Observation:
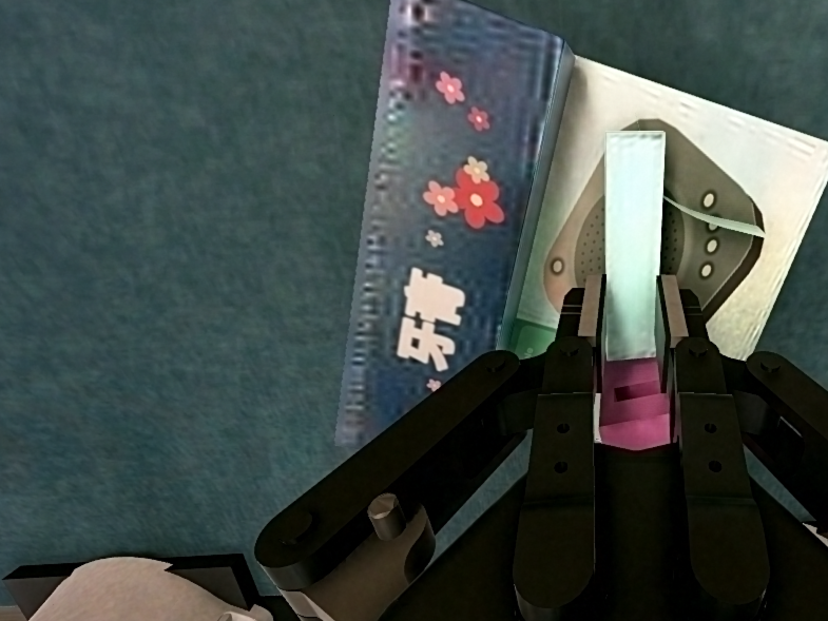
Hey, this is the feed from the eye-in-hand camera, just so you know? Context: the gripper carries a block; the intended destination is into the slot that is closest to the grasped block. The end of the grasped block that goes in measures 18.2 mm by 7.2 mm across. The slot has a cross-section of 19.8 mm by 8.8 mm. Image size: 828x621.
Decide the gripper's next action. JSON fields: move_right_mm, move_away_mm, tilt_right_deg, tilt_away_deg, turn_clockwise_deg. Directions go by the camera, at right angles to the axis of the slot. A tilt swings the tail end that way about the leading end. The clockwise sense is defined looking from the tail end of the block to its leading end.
{"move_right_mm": 1.5, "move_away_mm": -15.2, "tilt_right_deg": -11, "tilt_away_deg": 2, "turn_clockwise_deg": 5}
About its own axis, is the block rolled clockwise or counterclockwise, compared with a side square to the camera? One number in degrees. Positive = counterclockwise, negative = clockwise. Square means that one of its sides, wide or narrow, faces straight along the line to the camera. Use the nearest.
6.9
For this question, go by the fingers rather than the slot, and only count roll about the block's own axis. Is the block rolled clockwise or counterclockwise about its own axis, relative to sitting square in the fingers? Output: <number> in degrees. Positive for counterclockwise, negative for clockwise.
5.6
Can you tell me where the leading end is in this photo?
[630, 355]
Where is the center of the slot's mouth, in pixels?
[642, 389]
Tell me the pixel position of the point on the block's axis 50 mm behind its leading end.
[632, 223]
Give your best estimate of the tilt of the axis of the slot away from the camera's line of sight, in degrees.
58.3°
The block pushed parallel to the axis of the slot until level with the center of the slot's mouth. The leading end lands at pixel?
[633, 369]
